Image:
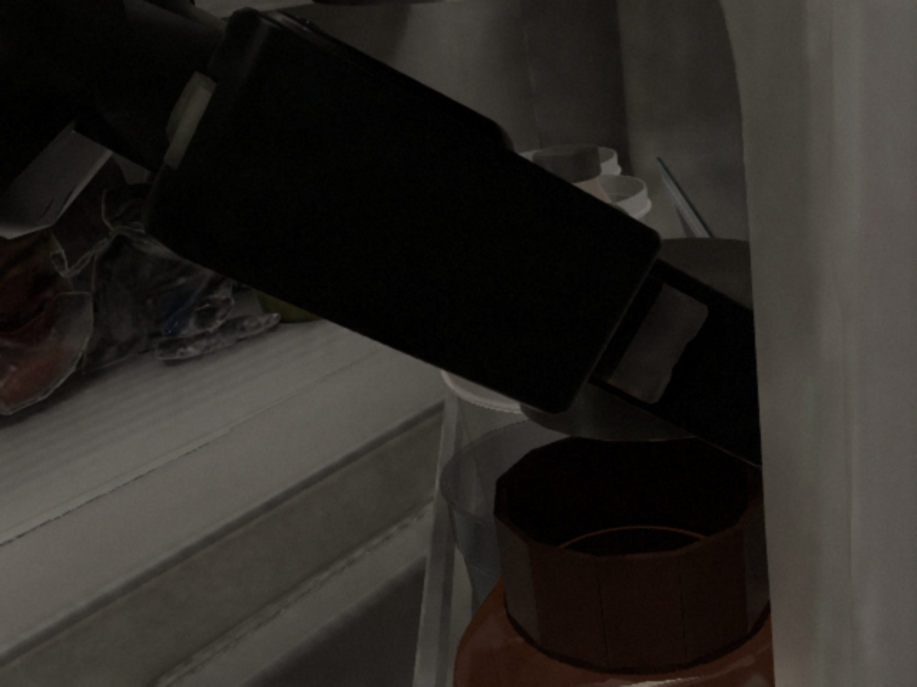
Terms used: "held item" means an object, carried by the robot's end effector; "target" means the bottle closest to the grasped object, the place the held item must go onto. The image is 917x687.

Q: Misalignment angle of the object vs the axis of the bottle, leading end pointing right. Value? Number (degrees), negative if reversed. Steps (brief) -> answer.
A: Leading end at (658, 386)
10 mm back along its center line: (654, 336)
If it were straight, that would be at (655, 337)
The difference has a component of 1.3 px left
At about 5.41 px/mm, that's 1.3 / 5.41 = 0.2 mm
Its top leans asin(0.2 / 10) = 1° that way, so its leading end points right
Final answer: 1
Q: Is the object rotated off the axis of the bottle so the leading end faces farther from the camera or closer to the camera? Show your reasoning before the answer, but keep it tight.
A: If it were straight, the object would be seen about 66° from end-on
It's seen about 70° from end-on
Its top leans 70 - 66 = 4° farther from the camera, so its leading end points closer to the camera
Final answer: Closer
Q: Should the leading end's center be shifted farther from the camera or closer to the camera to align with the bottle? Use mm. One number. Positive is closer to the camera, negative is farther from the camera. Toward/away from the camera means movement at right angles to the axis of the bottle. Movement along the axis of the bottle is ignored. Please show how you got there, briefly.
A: Leading end at (658, 386), bottle at (625, 484)
Gap along the axis ≈ 8.9 mm
Pushed straight on, it lands at (661, 428)
Its miss has a component of 54.3 px farther from the camera
Scale that way ≈ 2.5 px/mm
Offset = 54.3 / 2.5 = 21.7 mm
Final answer: 21.7
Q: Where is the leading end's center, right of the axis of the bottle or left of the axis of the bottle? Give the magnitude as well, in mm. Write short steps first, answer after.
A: Leading end at (658, 386), bottle at (625, 484)
Gap along the axis ≈ 8.9 mm
Pushed straight on, it lands at (661, 428)
Its miss has a component of 40.4 px right
Scale that way ≈ 5.49 px/mm
Offset = 40.4 / 5.49 = 7.4 mm
Final answer: 7.4 mm right
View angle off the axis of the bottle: 61 degrees
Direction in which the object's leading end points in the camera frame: [0.15, 0.95, 0.28]
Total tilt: 4 degrees
